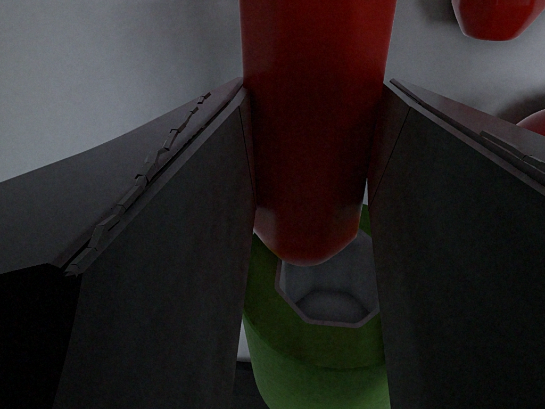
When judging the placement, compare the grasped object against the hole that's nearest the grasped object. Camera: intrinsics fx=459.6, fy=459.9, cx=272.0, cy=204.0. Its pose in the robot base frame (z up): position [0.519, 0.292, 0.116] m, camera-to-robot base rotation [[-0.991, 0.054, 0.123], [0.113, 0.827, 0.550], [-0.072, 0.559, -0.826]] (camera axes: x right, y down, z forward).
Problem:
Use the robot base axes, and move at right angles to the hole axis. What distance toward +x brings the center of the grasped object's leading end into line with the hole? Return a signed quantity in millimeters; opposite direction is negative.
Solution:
-5.2
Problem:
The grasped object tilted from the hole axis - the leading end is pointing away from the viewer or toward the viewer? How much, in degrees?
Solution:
toward, 6°
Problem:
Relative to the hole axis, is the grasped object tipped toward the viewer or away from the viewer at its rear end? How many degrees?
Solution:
away, 6°
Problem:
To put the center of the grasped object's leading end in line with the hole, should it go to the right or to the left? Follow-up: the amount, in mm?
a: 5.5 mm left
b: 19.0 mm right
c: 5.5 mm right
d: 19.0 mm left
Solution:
c
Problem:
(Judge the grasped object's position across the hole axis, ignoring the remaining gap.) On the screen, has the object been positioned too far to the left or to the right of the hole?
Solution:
It has been positioned too far to the left.
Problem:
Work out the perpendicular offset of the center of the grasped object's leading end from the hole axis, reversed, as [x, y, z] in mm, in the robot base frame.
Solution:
[-5.2, 1.8, 5.3]
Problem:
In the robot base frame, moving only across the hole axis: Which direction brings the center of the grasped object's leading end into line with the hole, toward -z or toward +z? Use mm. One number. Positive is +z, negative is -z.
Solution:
5.3
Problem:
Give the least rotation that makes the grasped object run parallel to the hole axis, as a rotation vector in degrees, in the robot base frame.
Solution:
[-6, 1, 2]
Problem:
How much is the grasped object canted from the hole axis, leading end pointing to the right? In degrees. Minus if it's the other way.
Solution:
-2
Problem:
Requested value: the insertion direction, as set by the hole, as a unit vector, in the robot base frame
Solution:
[0.08, 0.96, -0.26]
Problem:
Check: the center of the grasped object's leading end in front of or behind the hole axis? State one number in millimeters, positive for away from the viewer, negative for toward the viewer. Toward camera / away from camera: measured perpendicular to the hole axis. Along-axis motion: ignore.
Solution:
5.3
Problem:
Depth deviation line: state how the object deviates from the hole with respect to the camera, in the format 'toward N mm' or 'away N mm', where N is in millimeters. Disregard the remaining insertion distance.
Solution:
away 5.3 mm
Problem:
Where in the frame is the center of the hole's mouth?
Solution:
x=334, y=272
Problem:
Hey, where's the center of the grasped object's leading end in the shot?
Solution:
x=303, y=242
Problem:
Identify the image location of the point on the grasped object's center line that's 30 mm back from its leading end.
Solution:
x=312, y=86
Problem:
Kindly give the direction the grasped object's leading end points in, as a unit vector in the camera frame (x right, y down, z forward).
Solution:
[0.01, 0.73, 0.68]
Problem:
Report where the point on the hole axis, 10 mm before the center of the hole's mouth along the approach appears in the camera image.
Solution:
x=338, y=235
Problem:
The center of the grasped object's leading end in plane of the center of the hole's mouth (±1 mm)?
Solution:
yes
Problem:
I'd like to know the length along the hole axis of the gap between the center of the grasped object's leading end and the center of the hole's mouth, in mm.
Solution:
0.6 mm
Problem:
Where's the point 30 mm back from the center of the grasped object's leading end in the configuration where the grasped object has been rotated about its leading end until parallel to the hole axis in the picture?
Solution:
x=304, y=100
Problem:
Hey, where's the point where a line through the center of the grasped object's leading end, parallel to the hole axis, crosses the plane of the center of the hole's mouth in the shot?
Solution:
x=303, y=244
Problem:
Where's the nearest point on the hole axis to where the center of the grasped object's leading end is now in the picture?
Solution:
x=335, y=270
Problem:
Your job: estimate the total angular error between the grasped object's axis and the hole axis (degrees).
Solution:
6°
